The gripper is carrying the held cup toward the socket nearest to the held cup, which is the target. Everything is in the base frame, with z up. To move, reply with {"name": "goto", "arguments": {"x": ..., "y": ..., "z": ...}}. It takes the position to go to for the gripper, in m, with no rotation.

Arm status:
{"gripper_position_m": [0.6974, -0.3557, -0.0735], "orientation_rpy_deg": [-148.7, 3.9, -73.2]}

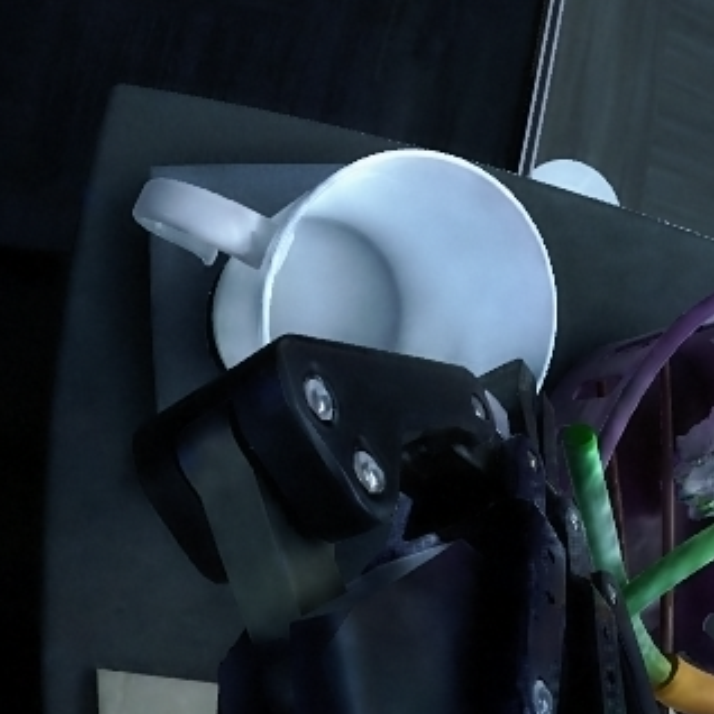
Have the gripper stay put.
{"name": "goto", "arguments": {"x": 0.6974, "y": -0.3557, "z": -0.0735}}
